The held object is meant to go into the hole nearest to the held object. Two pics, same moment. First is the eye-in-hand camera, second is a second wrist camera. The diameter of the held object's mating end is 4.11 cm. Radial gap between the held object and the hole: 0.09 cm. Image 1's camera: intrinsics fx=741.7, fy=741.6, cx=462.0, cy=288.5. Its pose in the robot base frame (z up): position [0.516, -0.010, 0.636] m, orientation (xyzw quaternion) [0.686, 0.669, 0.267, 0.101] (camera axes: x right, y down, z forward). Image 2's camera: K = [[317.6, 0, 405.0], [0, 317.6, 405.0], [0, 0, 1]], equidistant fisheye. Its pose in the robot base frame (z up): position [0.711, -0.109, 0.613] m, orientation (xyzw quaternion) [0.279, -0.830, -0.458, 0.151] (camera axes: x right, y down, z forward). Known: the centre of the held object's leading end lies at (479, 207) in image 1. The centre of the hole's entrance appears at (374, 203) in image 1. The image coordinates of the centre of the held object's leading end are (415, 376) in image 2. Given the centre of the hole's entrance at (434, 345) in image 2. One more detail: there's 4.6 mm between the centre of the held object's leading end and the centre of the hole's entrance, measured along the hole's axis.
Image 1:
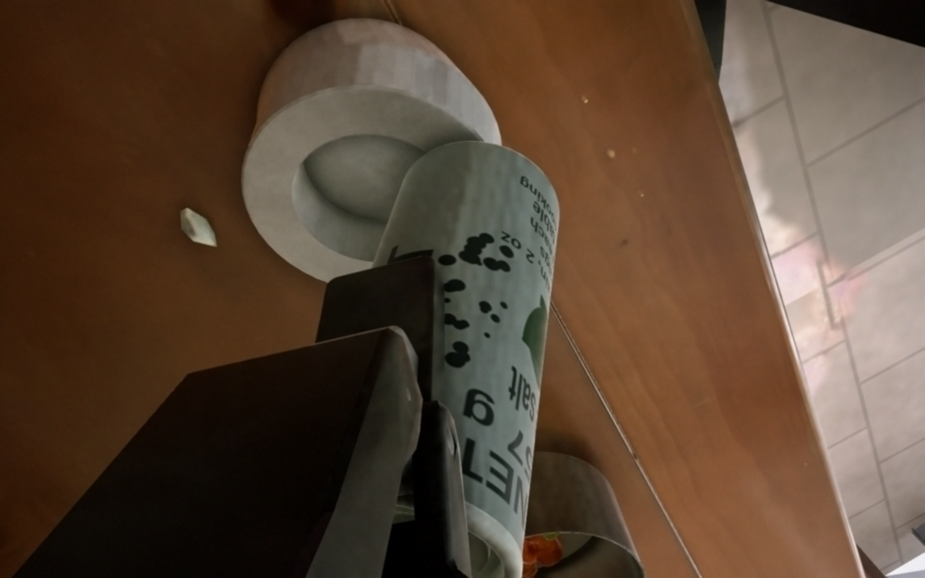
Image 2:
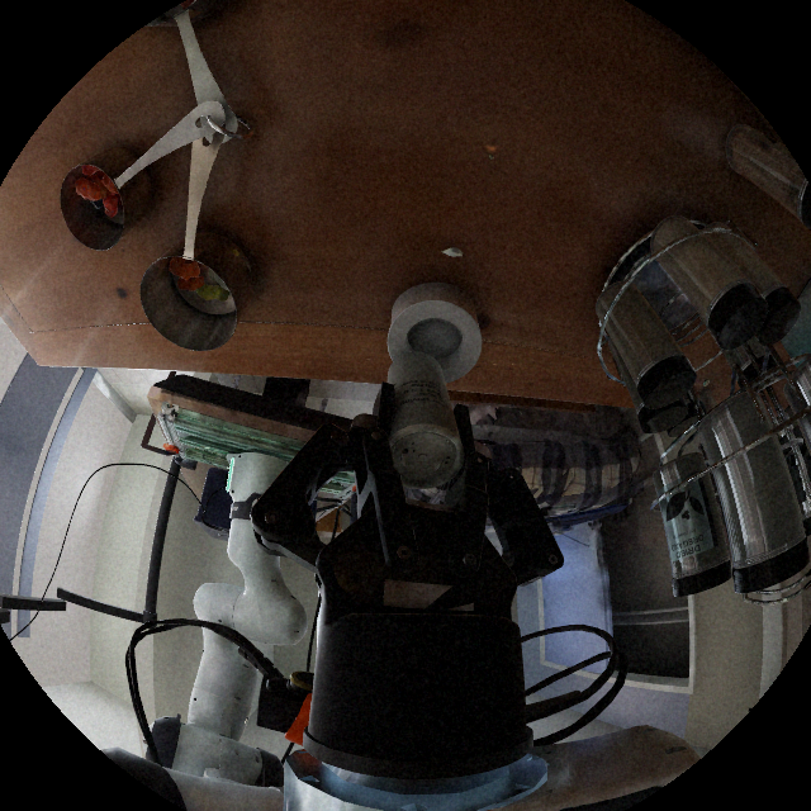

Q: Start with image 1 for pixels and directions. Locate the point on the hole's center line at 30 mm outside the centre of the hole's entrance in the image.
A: (363, 283)
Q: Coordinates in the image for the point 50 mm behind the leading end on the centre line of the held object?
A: (444, 353)
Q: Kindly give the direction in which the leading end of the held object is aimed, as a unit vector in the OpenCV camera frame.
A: [0.16, -0.69, 0.71]
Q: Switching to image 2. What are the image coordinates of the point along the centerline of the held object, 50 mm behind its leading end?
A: (419, 412)
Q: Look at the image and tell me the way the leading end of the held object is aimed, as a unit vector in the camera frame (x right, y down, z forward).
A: [-0.02, -0.52, 0.85]
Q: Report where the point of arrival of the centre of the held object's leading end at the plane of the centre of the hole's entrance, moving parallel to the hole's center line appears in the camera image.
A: (415, 372)
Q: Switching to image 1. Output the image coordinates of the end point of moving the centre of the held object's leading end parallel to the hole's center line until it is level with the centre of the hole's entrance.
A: (478, 195)
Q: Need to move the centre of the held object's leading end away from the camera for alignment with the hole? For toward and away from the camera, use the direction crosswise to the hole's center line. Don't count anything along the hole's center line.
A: yes
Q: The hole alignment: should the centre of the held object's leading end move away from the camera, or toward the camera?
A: away
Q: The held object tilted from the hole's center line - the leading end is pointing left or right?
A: right
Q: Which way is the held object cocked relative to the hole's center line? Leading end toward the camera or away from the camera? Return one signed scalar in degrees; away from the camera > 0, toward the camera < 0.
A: 1
